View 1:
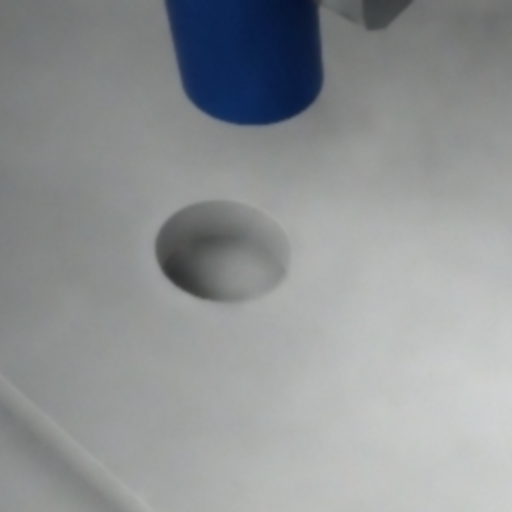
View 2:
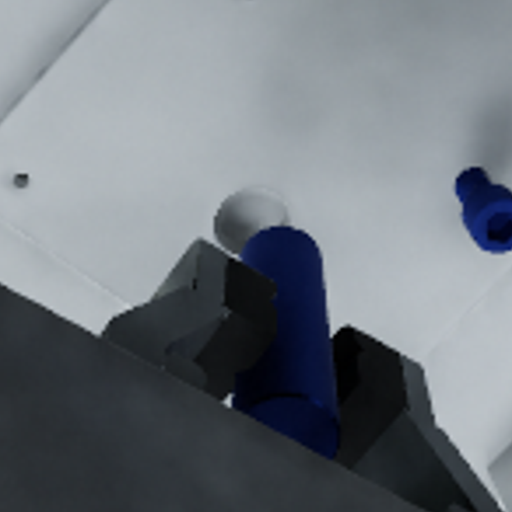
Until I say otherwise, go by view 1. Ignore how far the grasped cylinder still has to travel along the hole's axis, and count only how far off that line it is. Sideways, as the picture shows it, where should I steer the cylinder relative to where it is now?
Further left
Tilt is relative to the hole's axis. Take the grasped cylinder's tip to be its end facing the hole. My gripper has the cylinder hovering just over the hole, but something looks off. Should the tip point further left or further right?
Further left.
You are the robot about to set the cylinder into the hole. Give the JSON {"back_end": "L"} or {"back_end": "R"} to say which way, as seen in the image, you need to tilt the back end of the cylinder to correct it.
{"back_end": "R"}
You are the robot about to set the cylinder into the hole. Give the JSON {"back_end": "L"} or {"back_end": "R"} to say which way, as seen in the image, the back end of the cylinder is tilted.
{"back_end": "L"}
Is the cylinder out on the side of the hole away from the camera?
Yes
